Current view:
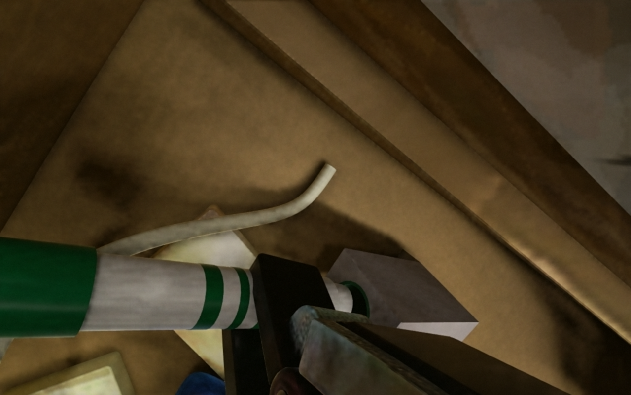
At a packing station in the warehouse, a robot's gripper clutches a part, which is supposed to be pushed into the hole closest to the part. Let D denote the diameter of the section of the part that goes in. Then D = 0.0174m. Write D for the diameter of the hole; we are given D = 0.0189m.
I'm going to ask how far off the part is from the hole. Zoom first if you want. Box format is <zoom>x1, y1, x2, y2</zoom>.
<zoom>170, 135, 430, 395</zoom>
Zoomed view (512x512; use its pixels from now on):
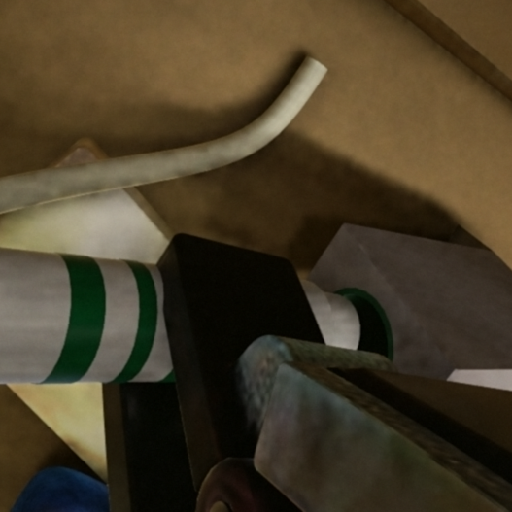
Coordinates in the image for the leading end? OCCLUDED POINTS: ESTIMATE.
(334, 330)
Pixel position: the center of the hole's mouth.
(349, 346)
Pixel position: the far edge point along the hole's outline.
(314, 344)
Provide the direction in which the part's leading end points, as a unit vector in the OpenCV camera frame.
[0.75, 0.22, 0.63]
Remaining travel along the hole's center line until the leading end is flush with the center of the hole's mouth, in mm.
2.4 mm
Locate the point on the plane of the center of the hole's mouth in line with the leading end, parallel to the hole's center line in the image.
(343, 330)
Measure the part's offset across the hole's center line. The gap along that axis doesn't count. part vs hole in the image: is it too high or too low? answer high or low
high
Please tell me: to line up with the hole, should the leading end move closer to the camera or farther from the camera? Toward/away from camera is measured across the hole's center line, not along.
closer
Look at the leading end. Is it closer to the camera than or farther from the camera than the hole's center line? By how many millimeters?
1.5 mm farther
